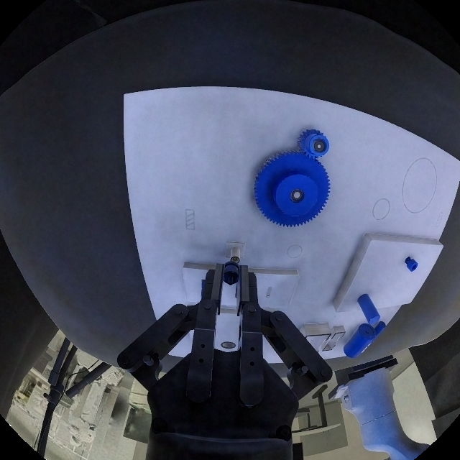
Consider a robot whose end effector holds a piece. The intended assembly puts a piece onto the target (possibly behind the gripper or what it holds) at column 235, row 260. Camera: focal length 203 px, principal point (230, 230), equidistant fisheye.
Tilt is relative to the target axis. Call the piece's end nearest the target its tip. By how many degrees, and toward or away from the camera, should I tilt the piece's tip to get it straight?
5 degrees, toward the camera.
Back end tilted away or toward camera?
toward
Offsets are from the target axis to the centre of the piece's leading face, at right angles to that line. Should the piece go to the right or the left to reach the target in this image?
The right
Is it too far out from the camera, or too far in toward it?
Too far out from the camera, 6.7 mm.
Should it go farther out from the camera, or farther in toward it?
Farther in toward the camera, 6.7 mm.
